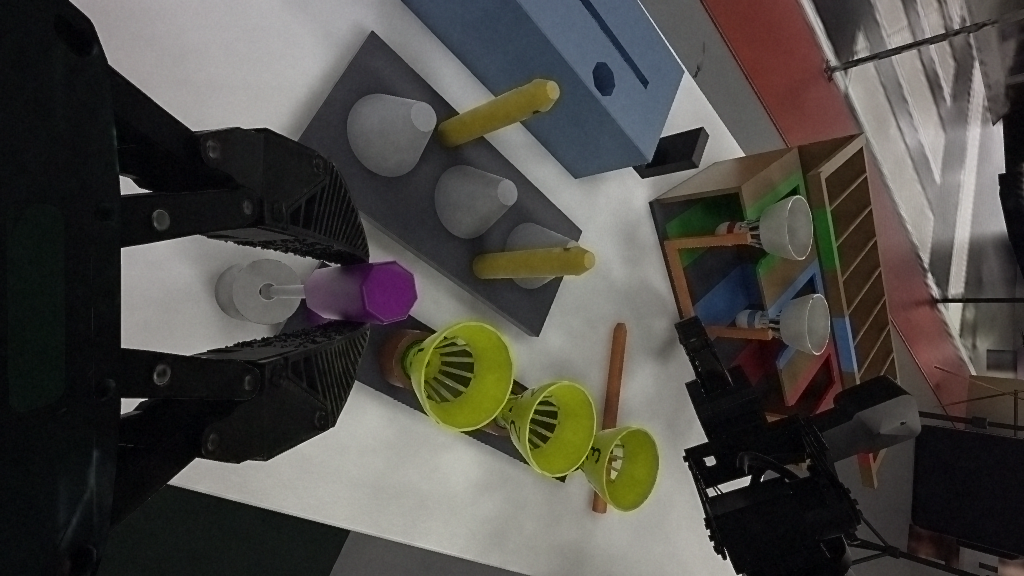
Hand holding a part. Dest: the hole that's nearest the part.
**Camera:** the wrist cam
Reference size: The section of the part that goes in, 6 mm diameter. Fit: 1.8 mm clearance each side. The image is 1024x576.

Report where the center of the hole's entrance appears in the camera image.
[268, 291]
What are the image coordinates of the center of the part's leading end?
[273, 291]
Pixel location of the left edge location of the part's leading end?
[267, 291]
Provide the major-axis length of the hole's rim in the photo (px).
18
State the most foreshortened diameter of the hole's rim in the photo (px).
17
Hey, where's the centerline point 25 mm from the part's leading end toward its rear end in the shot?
[287, 291]
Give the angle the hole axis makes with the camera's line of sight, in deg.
15
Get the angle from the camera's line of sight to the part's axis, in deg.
15
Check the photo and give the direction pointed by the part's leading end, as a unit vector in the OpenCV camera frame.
[-0.63, 0.00, 0.78]
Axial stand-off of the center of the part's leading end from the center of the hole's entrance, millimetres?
Unclear from nearly end-on: about 0 to 28 mm. A side view would help.
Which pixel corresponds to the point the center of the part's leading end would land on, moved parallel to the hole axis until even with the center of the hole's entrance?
[265, 291]
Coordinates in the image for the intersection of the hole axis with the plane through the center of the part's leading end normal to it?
[276, 291]
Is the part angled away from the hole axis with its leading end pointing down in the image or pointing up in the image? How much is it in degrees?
0°
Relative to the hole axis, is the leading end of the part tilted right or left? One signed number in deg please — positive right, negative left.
1
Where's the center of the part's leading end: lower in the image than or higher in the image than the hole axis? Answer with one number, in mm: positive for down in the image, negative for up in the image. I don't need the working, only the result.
0
